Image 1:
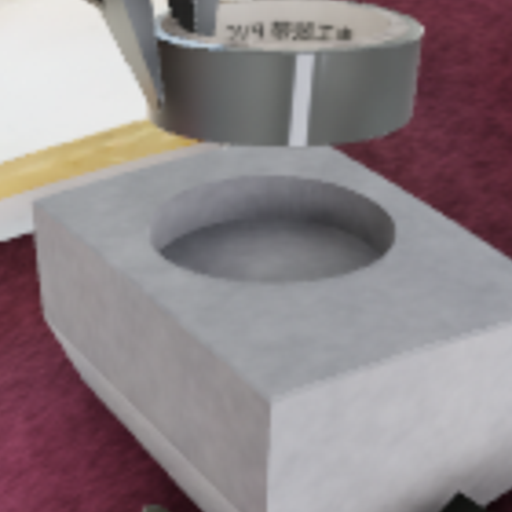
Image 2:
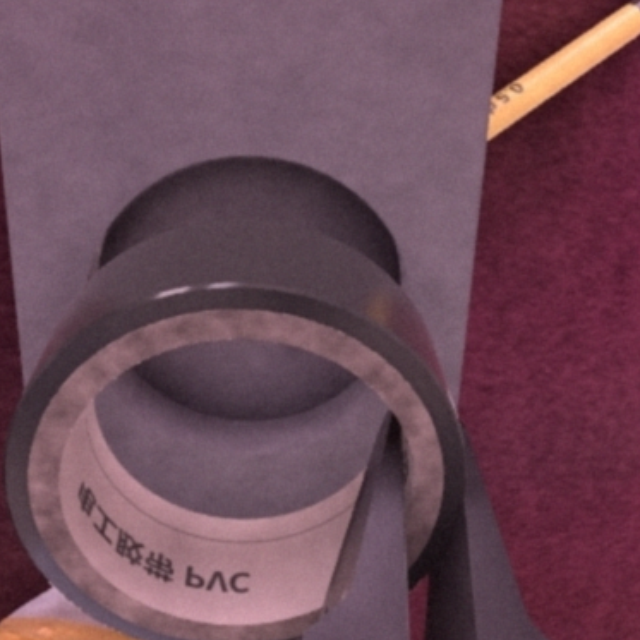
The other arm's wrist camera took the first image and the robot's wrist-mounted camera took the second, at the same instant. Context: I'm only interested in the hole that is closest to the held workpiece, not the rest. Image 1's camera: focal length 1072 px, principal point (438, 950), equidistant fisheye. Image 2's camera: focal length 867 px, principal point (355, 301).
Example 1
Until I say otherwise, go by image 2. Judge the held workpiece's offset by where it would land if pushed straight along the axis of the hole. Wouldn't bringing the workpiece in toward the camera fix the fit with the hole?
Yes
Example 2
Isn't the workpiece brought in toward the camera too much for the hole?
No
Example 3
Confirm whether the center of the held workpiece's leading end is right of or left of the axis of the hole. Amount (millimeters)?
0 mm
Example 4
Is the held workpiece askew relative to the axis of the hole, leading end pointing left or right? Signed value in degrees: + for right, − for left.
0.7
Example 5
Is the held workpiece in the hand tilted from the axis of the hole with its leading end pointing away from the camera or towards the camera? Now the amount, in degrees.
Towards, 3.7°
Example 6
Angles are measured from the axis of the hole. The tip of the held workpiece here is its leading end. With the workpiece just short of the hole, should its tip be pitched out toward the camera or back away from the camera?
Back away from the camera
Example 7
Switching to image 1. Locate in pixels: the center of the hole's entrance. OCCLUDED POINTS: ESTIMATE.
(271, 224)
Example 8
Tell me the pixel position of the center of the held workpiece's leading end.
(279, 108)
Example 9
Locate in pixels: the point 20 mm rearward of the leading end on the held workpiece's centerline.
(284, 26)
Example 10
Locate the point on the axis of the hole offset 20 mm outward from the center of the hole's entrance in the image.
(276, 150)
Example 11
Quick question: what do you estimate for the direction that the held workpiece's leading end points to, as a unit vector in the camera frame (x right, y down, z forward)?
[-0.12, 0.46, 0.88]
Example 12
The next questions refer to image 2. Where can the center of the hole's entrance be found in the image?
(251, 315)
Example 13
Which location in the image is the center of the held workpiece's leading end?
(246, 401)
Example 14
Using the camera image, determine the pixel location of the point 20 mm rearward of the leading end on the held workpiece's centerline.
(241, 485)
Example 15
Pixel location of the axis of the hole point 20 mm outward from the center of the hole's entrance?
(249, 364)
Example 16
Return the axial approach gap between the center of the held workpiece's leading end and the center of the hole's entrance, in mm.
31 mm
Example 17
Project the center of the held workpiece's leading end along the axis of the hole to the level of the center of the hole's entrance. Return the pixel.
(249, 319)
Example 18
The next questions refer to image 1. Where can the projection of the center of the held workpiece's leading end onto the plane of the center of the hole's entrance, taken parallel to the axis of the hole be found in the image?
(271, 222)
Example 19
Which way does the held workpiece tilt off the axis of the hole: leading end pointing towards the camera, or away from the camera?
Towards
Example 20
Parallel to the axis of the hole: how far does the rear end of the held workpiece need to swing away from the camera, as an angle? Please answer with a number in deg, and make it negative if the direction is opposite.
-3.5
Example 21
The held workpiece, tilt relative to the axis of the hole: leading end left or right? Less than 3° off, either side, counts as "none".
none
